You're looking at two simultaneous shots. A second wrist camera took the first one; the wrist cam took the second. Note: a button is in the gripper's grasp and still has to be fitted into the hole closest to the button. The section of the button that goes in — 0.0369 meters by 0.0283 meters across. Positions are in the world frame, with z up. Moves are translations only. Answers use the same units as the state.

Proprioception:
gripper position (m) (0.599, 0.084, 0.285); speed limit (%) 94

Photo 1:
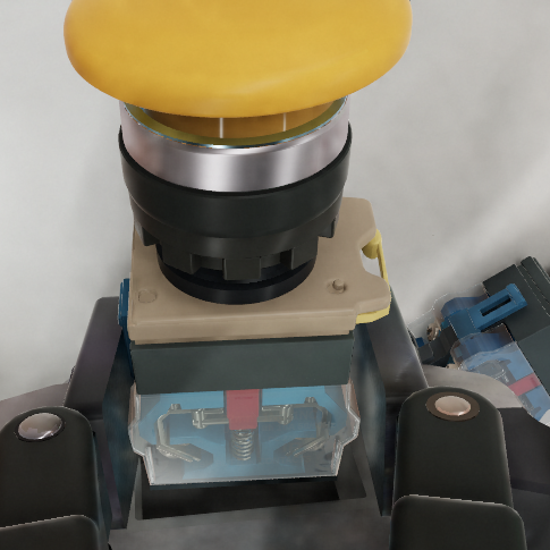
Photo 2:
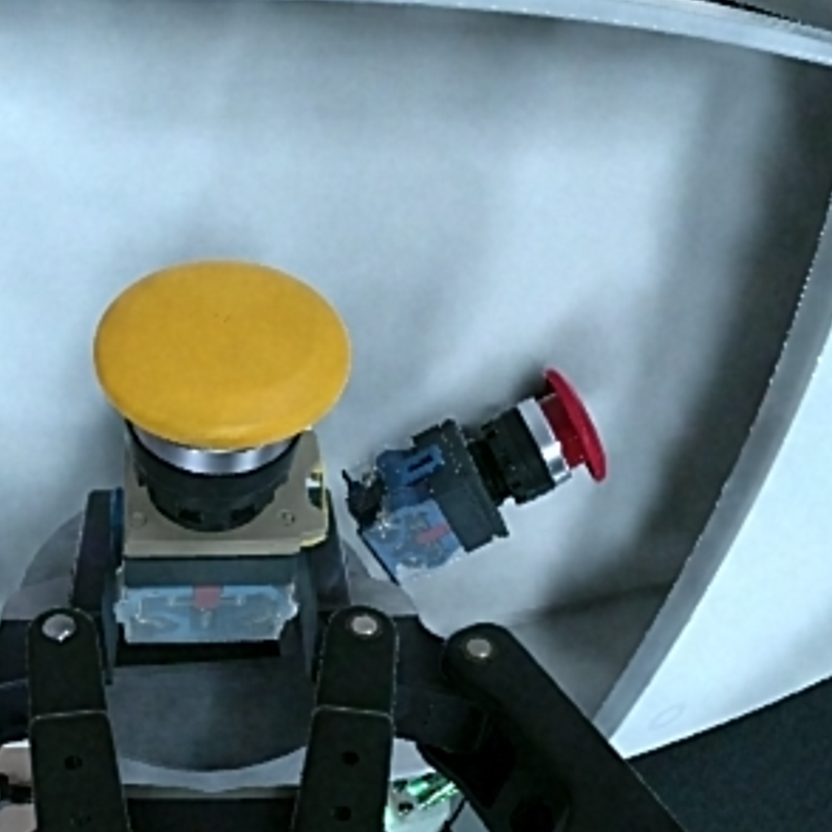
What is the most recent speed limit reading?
94%
